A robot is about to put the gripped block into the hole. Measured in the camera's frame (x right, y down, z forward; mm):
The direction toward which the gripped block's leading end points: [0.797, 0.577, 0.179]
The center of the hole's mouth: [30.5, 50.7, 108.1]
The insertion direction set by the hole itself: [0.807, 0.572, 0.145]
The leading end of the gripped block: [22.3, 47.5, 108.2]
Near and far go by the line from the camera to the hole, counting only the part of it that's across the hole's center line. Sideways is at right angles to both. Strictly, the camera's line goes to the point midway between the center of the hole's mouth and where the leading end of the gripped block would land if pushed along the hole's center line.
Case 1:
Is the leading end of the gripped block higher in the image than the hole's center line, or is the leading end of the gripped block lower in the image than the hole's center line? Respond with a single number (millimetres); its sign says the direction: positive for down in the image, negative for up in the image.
1.7
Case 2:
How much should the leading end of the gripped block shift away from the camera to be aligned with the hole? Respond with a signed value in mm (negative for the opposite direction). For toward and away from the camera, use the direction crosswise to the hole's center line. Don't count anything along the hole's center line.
-1.9
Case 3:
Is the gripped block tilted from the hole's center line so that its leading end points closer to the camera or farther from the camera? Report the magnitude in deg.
2° farther
